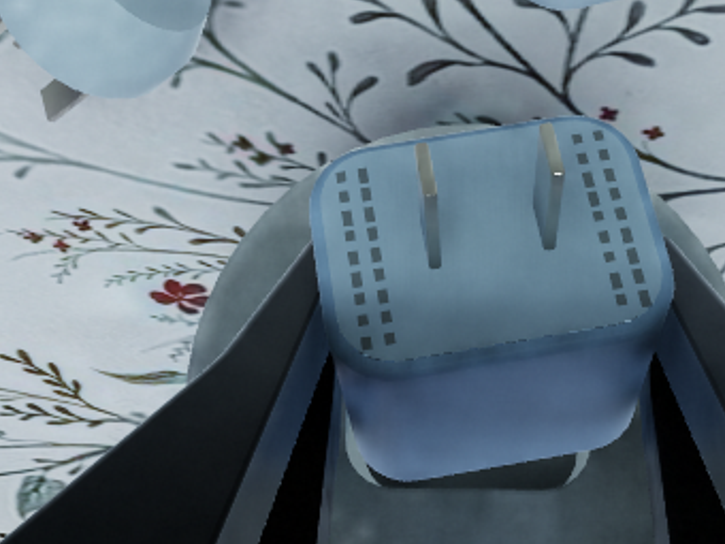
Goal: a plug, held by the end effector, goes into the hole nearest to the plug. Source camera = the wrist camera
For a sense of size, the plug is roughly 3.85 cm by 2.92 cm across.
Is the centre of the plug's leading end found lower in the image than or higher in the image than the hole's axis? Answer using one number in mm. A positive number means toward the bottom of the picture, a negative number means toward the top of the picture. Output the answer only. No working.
-0.4
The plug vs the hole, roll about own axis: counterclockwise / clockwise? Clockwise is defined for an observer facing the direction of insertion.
Counterclockwise
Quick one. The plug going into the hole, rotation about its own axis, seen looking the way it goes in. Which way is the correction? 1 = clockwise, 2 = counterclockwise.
1
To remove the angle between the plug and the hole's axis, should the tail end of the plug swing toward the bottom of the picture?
Yes
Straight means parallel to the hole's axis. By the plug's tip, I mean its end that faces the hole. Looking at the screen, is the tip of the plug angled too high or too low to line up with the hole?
Too low
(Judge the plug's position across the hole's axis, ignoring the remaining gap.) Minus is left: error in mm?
2.8 mm
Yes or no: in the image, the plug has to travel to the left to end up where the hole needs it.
Yes
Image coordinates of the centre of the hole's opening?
[468, 394]
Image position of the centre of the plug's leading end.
[485, 368]
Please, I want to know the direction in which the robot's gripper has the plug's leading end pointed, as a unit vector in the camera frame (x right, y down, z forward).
[0.02, 0.49, 0.87]
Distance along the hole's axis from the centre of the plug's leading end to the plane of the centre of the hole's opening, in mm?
Unclear when looking along the axis: about 23 to 43 mm. A side view would settle it.
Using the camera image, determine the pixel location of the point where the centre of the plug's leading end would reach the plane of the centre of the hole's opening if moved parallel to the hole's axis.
[485, 391]
